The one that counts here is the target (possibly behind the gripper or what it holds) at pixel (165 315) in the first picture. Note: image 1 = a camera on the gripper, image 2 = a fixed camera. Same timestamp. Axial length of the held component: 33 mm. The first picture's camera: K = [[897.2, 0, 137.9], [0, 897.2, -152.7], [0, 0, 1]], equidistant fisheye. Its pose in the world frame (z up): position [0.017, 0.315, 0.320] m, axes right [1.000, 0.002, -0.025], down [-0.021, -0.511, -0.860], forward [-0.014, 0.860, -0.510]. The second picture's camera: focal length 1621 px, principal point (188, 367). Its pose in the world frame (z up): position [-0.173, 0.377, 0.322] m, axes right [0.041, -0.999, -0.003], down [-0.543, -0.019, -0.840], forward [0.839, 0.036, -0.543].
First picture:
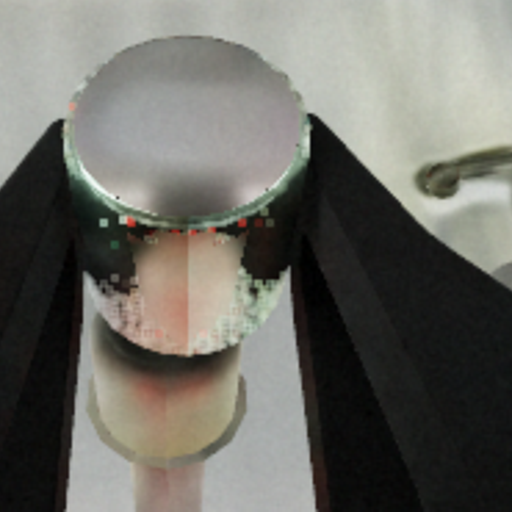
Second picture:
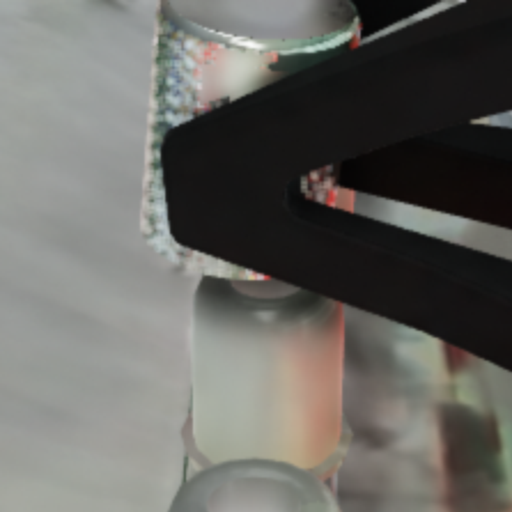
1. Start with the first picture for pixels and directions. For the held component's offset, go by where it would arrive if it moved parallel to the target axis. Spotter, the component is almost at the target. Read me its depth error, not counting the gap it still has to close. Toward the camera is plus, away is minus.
-4.7 mm
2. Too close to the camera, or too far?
Too far.
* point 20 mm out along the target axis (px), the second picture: (271, 138)
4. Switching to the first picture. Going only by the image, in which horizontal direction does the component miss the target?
Rightward
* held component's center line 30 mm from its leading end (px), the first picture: (186, 133)
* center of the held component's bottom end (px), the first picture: (186, 266)
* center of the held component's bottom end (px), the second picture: (235, 230)
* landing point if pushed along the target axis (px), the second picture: (234, 264)
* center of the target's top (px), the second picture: (268, 274)
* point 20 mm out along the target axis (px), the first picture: (165, 231)
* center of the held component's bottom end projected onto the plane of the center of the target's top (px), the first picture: (185, 286)
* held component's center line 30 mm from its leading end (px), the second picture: (258, 19)
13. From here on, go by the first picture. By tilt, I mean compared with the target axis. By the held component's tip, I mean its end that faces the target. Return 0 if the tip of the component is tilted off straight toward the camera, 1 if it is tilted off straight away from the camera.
1
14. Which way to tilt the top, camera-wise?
Away from the camera.
